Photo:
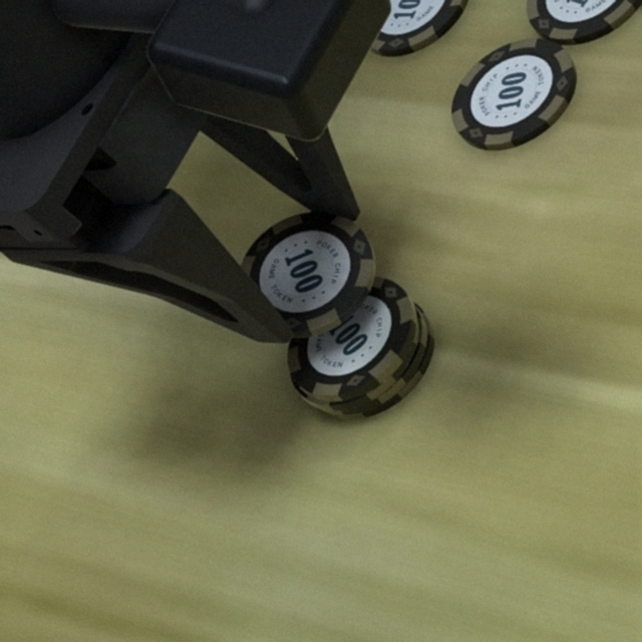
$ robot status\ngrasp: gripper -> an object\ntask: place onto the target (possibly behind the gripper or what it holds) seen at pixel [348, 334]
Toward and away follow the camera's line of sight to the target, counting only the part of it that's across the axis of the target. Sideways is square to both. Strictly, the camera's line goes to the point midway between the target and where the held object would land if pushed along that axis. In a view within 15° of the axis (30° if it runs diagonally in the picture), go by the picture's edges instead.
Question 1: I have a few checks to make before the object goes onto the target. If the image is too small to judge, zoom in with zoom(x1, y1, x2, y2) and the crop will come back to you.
zoom(130, 70, 480, 420)
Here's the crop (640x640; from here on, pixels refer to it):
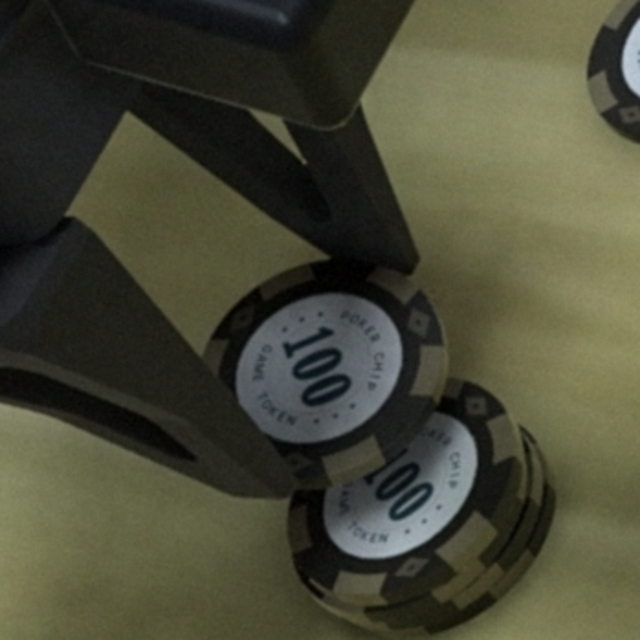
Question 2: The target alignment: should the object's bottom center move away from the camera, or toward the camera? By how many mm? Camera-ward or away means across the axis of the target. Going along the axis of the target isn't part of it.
Toward, 16.7 mm
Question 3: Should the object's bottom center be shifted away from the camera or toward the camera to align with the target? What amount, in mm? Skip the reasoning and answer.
Toward, 16.7 mm
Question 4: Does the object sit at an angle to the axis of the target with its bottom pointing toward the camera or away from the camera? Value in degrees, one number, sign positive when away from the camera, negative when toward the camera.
+12
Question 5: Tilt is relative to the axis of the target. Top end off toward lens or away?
toward
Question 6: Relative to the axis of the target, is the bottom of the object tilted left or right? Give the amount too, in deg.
Left, 7 deg
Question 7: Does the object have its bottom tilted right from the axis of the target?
No
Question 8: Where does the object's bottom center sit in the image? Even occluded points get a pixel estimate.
(324, 378)
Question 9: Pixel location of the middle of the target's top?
(399, 484)
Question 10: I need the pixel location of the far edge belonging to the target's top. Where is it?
(340, 417)
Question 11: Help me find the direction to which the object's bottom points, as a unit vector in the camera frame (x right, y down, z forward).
[0.30, 0.50, 0.81]
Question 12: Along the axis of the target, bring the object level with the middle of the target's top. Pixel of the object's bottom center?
(361, 419)
